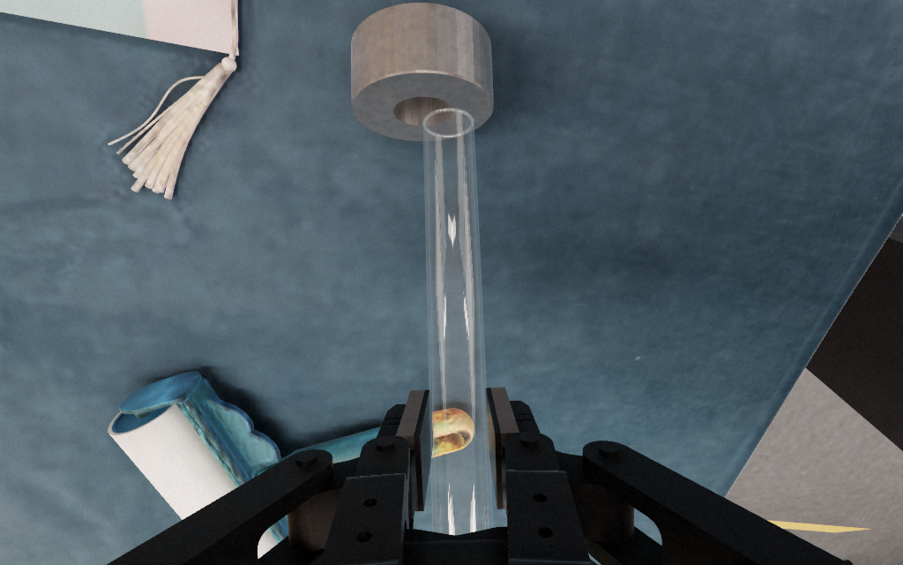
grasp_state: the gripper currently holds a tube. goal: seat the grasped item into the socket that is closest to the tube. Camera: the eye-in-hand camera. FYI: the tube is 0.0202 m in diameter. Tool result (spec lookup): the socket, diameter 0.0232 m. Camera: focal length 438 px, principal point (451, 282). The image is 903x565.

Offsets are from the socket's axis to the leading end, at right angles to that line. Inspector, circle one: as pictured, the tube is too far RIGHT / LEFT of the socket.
Right

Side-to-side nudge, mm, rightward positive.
-9.7 mm

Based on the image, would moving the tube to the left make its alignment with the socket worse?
No

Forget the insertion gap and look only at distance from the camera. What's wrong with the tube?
Too far from the camera.

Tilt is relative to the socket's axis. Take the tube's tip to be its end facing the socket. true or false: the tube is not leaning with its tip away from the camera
false

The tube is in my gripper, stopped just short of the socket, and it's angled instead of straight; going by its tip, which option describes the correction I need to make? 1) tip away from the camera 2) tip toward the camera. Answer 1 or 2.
2
